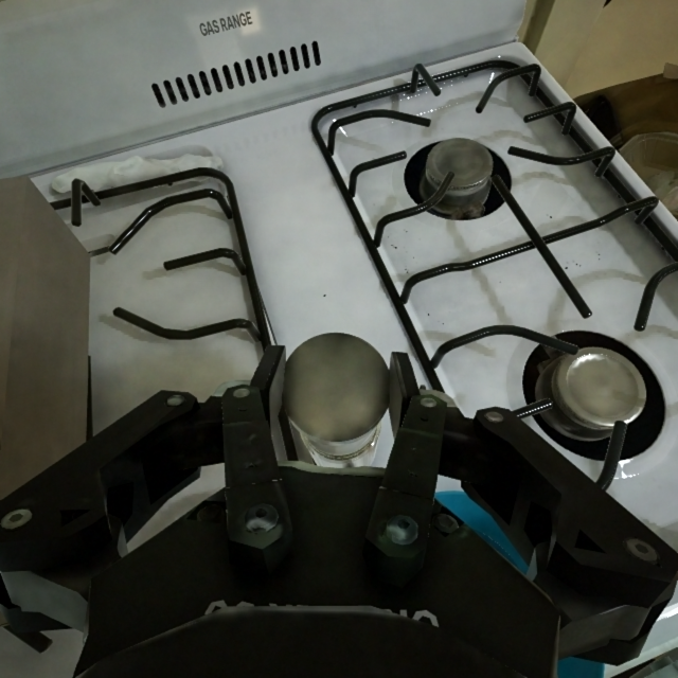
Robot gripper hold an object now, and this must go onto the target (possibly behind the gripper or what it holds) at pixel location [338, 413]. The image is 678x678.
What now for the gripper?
Tilt the object's top 4° left and 4° toward the top of the picture, pivoting on its lower end. Shift the object 2 mm toward the bottom of the picture. Then push it straight on.

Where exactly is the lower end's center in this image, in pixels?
(335, 392)

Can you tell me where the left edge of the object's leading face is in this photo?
(282, 391)

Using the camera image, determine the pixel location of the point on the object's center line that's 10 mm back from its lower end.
(335, 386)

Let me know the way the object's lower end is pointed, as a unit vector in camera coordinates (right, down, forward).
[-0.04, 0.35, 0.93]

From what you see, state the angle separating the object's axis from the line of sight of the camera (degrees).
14

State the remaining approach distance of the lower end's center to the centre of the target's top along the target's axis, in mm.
Can't tell exactly when looking along the axis: about 25 to 48 mm. A look from the side would help.

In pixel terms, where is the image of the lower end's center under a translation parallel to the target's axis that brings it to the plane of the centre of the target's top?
(338, 410)
